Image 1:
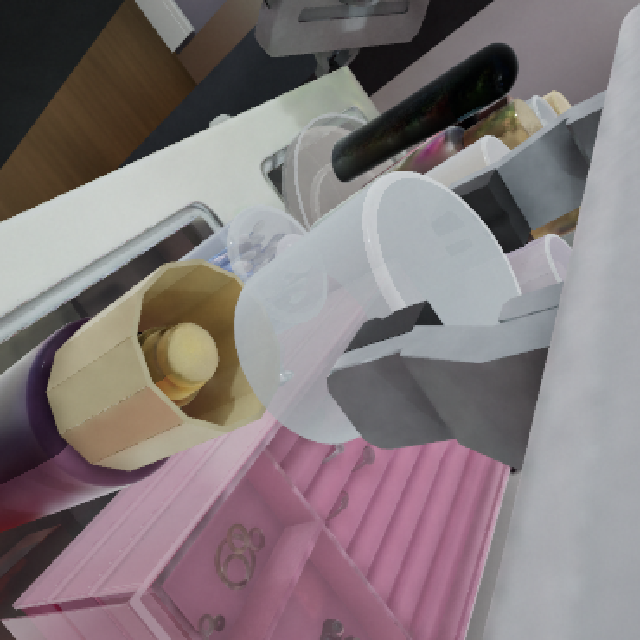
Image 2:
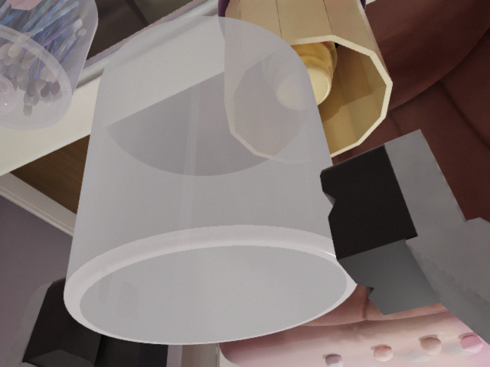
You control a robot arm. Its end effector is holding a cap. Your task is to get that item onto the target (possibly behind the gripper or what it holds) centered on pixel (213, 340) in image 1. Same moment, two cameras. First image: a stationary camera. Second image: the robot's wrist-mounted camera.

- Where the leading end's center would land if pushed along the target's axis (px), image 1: [293, 357]
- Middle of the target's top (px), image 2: [306, 110]
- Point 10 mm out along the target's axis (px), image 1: [239, 325]
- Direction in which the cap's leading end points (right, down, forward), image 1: [-0.60, 0.45, 0.66]
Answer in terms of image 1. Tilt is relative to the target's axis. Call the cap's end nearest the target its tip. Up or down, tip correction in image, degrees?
Up 3°
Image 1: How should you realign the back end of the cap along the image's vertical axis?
Tilt it down
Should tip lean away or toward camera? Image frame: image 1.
toward
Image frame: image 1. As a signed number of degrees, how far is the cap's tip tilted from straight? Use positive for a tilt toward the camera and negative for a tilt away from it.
-4°
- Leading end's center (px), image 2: [208, 111]
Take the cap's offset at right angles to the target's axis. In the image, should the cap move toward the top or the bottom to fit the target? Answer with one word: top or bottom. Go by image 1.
top
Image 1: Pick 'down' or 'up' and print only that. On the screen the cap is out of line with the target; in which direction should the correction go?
up
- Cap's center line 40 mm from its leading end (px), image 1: [431, 280]
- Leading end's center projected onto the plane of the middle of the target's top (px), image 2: [209, 89]
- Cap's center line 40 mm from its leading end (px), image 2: [219, 272]
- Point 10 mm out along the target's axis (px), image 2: [311, 137]
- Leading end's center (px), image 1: [314, 347]
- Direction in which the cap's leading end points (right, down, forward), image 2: [-0.10, -0.81, 0.58]
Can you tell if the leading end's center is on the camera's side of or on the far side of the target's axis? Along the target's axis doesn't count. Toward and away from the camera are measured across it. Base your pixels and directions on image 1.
Far side
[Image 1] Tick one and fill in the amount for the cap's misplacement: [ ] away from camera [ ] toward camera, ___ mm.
Away from camera, 22.5 mm
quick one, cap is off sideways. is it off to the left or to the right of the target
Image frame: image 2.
to the left
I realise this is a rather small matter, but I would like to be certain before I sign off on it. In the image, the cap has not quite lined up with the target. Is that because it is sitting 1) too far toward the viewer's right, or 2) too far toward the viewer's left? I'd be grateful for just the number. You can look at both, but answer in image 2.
2
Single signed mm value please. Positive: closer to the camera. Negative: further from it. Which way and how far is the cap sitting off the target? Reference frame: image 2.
9.2
